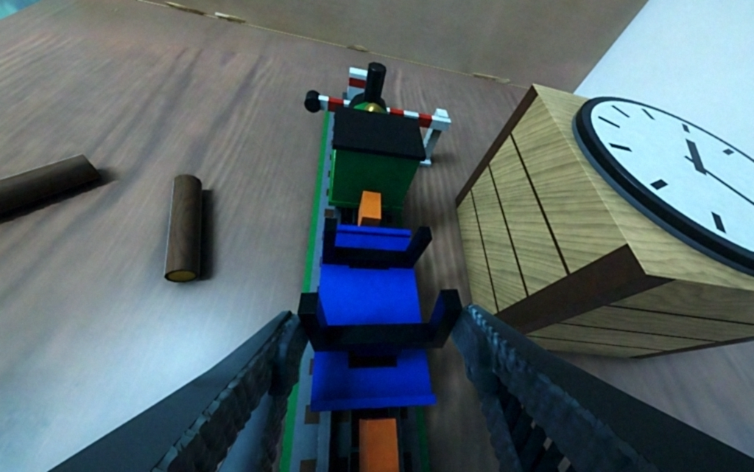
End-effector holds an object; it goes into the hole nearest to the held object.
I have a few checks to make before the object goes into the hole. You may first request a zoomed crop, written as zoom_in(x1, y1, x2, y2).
zoom_in(350, 260, 490, 400)
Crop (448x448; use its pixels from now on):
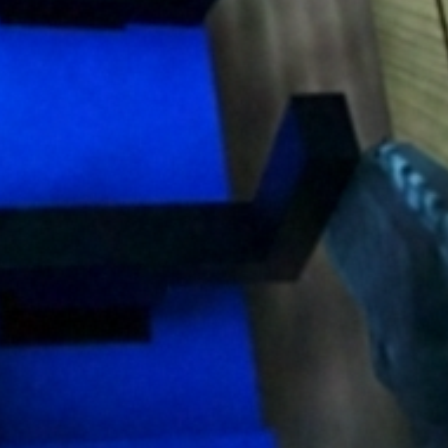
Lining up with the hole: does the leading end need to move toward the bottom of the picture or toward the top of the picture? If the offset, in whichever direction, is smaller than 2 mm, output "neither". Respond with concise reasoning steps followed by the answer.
Leading end at (91, 283), hole at (73, 301)
Gap along the axis ≈ 12.0 mm
Pushed straight in, it lands at (75, 298)
Its miss has a component of 3.1 px toward the top of the picture
Scale that way ≈ 7.09 px/mm
Offset = 3.1 / 7.09 = 0.4 mm
Final answer: neither
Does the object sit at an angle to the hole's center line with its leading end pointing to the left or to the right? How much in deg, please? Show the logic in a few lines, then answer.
Leading end at (91, 283)
30 mm back along its center line: (96, 187)
If it were straight, that would be at (146, 231)
The difference has a component of 47.5 px to the left
At about 8.54 px/mm, that's 47.5 / 8.54 = 5.6 mm
Its back end leans asin(5.6 / 30) = 11° that way, so its leading end points to the right
Final answer: right, 11 degrees
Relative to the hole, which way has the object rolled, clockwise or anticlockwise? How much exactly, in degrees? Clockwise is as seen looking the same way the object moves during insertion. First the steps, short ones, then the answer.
Across its leading end, its midline runs from (23, 285) to (159, 281)
Matched to the hole, that would run from (23, 288) to (159, 278)
So it's rolled about 2° clockwise
Final answer: clockwise, 2 degrees
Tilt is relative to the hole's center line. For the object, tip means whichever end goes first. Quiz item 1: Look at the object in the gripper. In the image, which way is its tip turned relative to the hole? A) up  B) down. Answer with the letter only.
B
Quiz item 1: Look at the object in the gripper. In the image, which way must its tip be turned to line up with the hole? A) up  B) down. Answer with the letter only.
A
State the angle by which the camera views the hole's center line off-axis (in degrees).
14 degrees
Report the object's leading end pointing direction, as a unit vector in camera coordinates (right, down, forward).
[-0.01, 0.69, 0.73]
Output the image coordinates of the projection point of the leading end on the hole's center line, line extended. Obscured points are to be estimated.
(89, 286)
